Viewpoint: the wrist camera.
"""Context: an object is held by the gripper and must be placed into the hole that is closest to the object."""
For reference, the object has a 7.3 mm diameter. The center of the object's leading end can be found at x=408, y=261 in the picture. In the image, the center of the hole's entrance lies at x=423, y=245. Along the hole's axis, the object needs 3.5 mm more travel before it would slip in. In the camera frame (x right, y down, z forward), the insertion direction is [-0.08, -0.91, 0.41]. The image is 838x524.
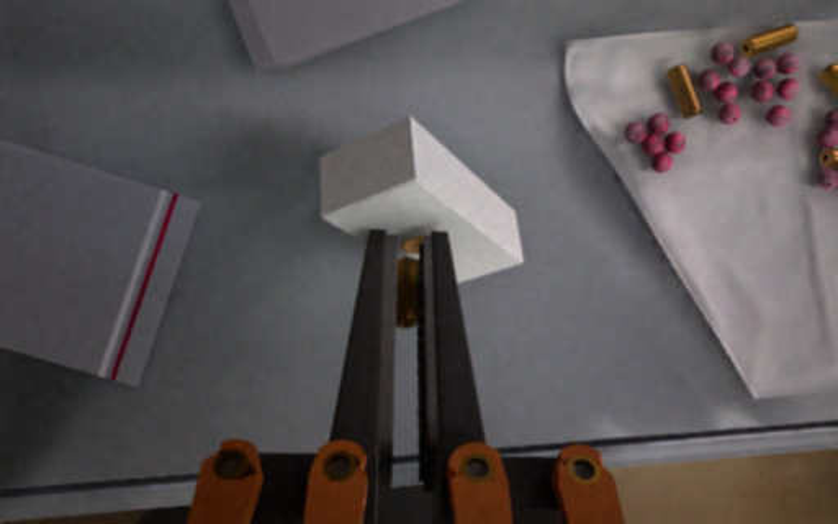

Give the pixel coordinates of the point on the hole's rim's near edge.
x=422, y=236
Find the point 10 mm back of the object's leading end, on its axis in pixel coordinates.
x=406, y=293
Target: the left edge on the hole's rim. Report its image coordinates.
x=403, y=246
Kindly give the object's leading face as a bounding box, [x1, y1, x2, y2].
[395, 255, 421, 267]
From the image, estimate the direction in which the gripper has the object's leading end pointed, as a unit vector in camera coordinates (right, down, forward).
[0.05, -0.89, 0.44]
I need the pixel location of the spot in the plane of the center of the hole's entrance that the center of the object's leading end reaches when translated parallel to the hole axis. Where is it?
x=407, y=250
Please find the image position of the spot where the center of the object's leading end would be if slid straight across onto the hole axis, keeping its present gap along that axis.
x=424, y=256
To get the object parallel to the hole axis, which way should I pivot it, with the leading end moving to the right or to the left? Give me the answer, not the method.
left
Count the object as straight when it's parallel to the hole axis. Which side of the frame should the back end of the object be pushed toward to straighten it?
Right
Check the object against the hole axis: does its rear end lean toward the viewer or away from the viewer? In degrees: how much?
2 degrees toward
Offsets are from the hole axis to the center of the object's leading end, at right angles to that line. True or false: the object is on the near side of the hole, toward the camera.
False
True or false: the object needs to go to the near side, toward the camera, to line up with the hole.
True
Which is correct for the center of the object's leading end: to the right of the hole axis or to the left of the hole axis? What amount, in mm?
4.7 mm left
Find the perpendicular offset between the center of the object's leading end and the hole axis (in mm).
5.5
